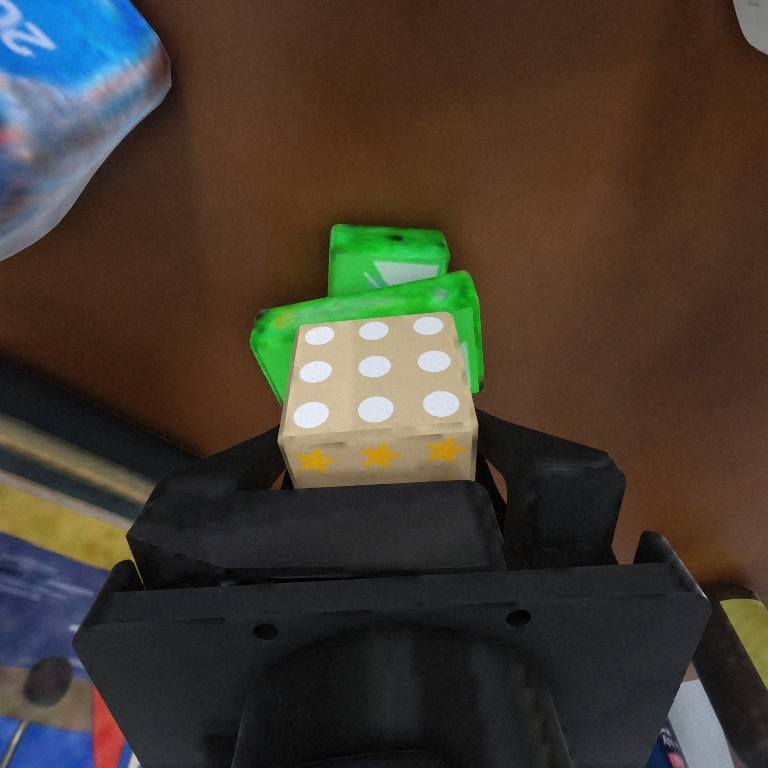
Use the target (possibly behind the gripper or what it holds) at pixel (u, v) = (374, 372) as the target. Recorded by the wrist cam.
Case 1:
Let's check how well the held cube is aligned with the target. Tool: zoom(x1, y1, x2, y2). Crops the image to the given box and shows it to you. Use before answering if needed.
zoom(230, 130, 640, 540)
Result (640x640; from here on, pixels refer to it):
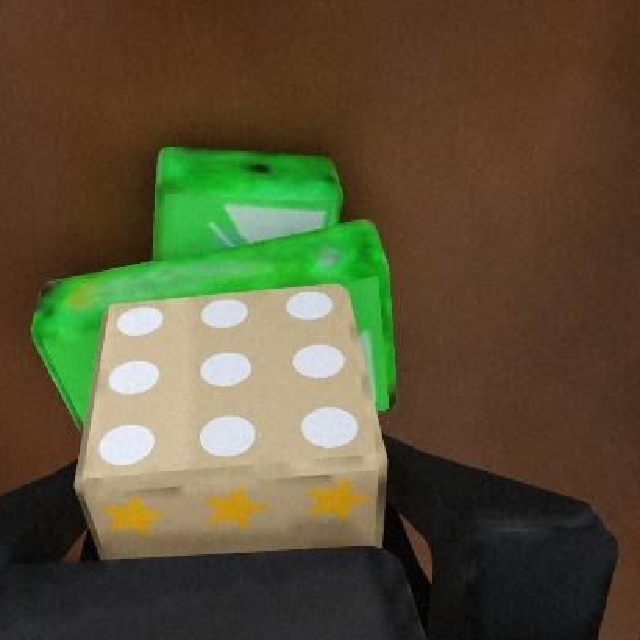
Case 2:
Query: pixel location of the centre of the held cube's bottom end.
[235, 380]
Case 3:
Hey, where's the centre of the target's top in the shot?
[225, 378]
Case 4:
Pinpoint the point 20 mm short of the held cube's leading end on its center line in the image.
[237, 439]
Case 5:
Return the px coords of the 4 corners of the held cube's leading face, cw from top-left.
[104, 301], [344, 279], [344, 445], [146, 462]
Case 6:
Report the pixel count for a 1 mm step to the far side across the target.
3.0
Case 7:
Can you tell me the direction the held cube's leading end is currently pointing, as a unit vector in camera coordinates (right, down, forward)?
[-0.03, -0.68, 0.73]
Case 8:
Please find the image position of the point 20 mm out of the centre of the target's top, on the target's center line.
[228, 436]
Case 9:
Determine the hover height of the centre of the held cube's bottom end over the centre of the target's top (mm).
4.9 mm
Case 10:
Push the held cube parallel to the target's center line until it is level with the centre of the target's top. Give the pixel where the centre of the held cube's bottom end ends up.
[234, 366]
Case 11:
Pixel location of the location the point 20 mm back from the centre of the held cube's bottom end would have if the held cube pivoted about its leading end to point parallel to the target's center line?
[239, 439]
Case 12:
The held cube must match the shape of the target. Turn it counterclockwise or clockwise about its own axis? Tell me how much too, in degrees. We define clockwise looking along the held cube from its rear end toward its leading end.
counterclockwise, 6.1°
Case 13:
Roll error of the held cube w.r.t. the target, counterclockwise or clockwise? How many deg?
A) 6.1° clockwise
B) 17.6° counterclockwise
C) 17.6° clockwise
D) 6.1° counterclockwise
A
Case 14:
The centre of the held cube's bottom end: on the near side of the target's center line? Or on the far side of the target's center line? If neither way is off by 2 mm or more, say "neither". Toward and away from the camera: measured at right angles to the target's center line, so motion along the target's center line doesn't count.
near side
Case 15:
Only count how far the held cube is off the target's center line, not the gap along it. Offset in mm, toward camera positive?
3.7 mm
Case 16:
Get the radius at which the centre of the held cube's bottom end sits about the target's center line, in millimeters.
4.3 mm
